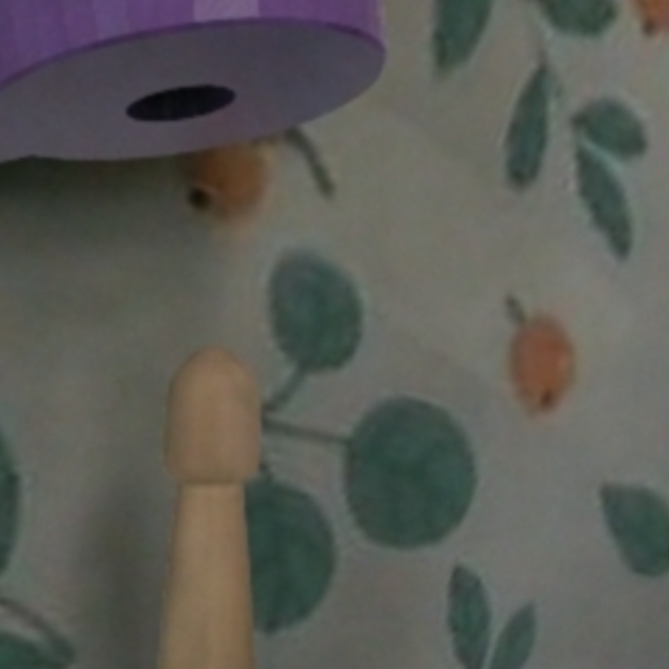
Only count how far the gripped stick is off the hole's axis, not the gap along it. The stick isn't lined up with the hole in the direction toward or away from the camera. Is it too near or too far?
Too near
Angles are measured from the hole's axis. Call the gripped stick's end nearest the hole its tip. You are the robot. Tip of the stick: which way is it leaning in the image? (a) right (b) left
a
